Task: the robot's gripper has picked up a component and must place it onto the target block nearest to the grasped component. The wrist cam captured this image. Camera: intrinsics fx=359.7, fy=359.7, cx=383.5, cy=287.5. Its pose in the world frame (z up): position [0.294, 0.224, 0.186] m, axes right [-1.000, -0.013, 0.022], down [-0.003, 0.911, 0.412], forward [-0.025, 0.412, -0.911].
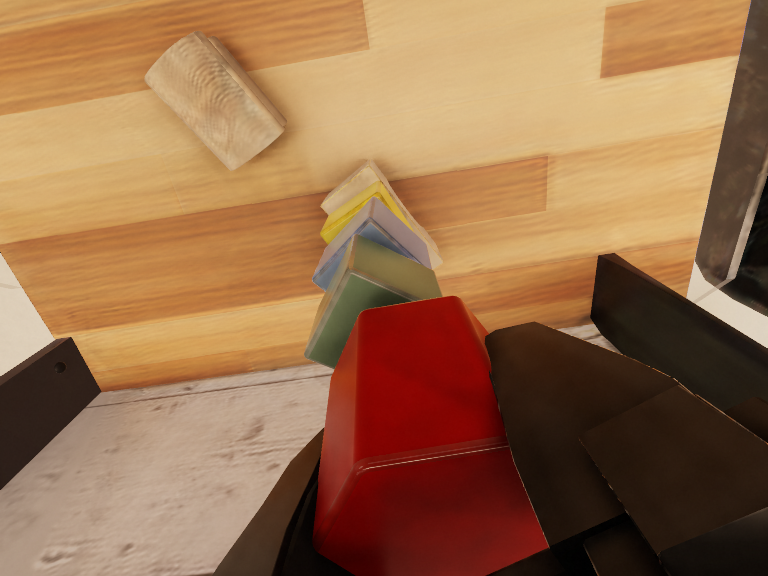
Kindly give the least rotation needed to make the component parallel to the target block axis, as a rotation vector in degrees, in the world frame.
[3, 3, 0]
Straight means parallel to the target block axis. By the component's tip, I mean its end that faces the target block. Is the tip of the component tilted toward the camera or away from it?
toward
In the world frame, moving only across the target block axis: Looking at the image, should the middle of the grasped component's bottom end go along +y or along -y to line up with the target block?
-y
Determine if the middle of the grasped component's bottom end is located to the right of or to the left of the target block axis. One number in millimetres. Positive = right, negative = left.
10.0
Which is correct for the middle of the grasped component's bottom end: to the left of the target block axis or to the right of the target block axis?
right
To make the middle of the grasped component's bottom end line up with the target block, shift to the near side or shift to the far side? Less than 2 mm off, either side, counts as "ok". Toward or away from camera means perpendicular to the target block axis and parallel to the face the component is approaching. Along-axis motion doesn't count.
near side
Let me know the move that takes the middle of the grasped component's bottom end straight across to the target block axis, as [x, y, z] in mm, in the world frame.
[10.5, -3.9, 0.0]
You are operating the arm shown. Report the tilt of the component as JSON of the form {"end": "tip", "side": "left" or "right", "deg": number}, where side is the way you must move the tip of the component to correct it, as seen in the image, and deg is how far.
{"end": "tip", "side": "right", "deg": 2}
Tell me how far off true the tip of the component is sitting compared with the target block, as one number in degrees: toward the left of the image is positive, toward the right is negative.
2°
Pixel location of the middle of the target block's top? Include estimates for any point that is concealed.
(374, 337)
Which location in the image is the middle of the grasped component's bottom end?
(416, 365)
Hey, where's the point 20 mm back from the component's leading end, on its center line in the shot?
(431, 429)
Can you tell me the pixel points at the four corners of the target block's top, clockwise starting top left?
(347, 266), (452, 314), (397, 397), (301, 359)
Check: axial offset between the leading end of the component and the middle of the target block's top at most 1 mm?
no
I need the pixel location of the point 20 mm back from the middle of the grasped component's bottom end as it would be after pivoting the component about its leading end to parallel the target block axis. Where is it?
(427, 426)
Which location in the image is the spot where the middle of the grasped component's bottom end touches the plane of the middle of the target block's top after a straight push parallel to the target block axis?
(414, 350)
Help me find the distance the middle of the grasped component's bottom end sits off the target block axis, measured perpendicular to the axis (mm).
11.2
